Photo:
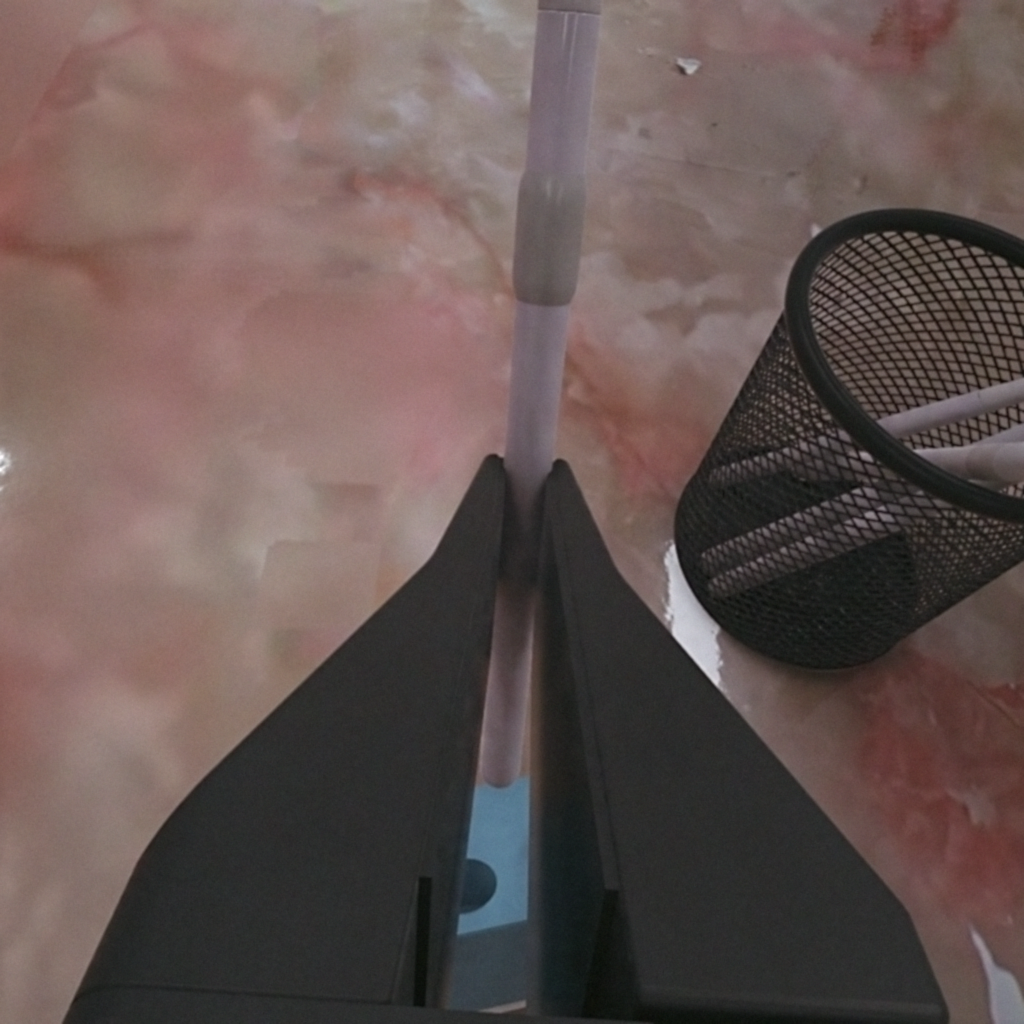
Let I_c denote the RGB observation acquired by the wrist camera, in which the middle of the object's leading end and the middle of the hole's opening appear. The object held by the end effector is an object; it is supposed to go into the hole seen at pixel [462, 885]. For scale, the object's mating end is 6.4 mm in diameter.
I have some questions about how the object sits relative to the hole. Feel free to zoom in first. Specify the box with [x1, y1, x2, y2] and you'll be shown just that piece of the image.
[260, 580, 660, 980]
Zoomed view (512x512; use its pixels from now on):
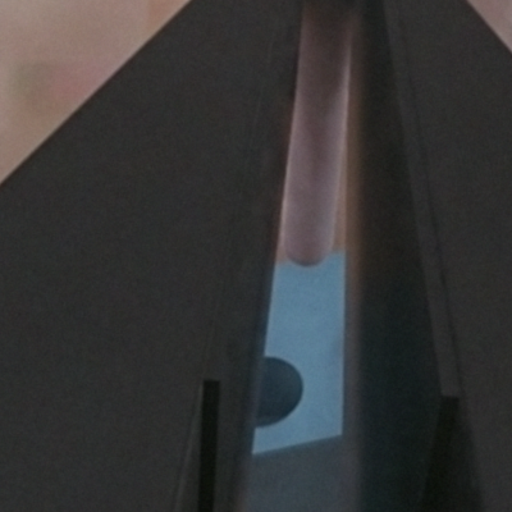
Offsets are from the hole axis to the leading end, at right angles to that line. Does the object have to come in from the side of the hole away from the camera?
Yes
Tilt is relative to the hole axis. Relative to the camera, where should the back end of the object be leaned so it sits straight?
Away from the camera
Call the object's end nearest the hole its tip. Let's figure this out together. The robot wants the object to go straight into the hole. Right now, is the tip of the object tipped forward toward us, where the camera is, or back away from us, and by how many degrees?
Back away from us, 2 degrees.
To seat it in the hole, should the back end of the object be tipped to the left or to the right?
left
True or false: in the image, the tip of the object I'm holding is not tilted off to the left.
False
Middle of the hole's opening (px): (259,390)
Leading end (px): (305,260)
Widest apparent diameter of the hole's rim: 89 px
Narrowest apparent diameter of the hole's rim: 69 px
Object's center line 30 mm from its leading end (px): (323,61)
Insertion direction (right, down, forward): [0.09, 0.90, 0.43]
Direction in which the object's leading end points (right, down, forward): [-0.08, 0.89, 0.44]
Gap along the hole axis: 1.7 cm
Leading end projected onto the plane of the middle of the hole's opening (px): (318,361)
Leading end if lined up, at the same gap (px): (243,288)
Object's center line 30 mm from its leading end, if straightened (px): (279,60)
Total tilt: 10 deg
